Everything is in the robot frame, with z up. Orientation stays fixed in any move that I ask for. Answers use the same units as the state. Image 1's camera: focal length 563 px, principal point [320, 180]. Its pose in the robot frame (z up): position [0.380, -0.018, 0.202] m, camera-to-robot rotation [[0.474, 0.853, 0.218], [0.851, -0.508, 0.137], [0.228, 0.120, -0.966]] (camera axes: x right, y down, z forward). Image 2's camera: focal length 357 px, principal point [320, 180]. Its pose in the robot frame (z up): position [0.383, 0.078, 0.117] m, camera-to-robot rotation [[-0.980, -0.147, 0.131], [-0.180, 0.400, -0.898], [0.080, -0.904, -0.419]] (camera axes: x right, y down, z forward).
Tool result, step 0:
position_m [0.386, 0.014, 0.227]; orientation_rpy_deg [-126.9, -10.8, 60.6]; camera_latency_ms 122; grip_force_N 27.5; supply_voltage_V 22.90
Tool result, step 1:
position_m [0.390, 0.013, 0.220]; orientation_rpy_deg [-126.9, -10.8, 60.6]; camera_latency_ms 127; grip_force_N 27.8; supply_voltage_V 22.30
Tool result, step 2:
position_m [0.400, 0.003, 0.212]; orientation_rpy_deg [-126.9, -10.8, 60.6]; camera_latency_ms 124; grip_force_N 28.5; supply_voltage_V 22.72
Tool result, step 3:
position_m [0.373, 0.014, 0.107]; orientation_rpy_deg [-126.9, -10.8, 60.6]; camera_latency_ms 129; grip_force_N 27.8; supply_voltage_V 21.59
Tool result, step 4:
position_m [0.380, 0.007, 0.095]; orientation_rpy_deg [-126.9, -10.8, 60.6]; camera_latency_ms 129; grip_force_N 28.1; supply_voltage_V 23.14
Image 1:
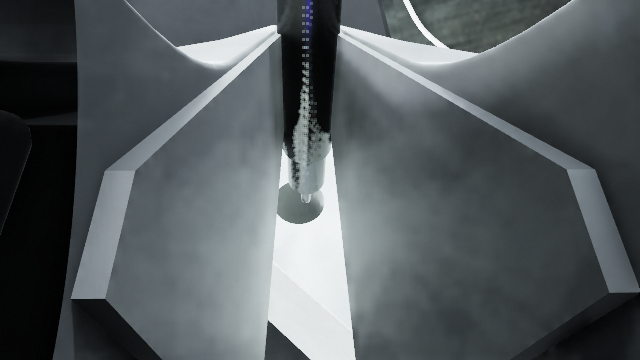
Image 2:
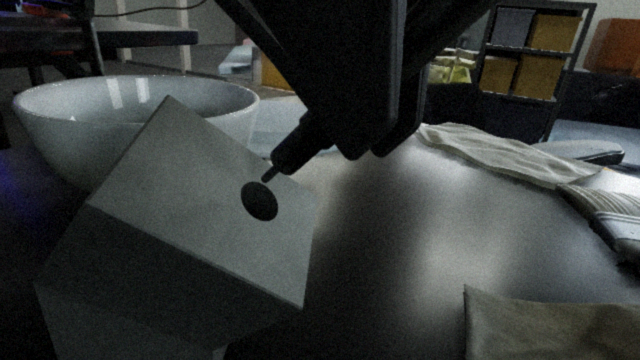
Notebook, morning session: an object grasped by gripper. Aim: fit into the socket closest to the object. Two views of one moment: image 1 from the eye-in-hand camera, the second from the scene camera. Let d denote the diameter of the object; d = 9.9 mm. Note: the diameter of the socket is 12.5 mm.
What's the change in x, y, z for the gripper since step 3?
[0.007, -0.007, -0.012]

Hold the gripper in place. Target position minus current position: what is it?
[0.000, 0.000, 0.000]

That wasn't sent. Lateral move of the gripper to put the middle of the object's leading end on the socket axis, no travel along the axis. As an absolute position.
[0.377, 0.007, 0.093]
